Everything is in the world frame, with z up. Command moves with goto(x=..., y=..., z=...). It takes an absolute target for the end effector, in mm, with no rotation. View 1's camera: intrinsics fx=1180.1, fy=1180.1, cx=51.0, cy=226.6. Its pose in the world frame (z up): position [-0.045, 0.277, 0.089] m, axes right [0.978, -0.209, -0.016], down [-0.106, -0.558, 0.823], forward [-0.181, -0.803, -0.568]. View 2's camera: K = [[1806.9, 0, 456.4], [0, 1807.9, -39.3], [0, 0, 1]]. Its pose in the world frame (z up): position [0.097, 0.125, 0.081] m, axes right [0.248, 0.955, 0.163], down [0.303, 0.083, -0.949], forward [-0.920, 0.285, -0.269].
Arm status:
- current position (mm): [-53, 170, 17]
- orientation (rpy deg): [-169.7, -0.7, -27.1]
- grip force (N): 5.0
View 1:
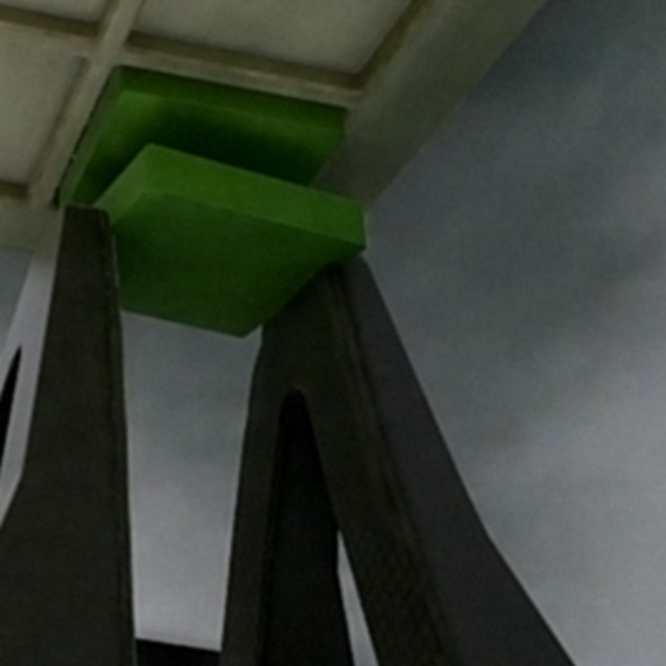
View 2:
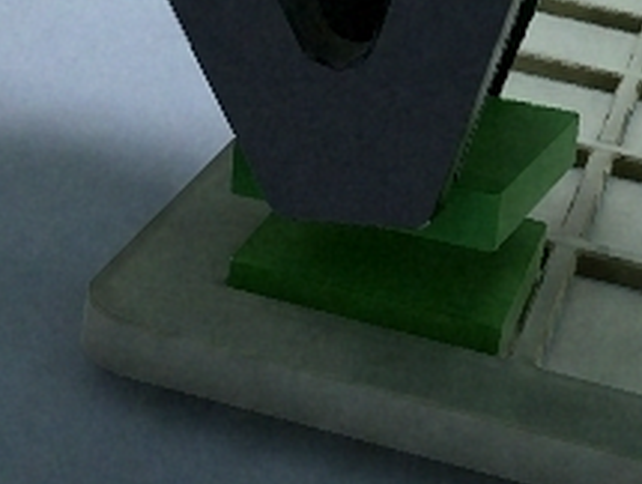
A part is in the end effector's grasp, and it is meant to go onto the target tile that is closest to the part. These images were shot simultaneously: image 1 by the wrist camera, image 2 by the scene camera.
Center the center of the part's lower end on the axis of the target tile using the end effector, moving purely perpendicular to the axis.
goto(x=-53, y=170, z=17)
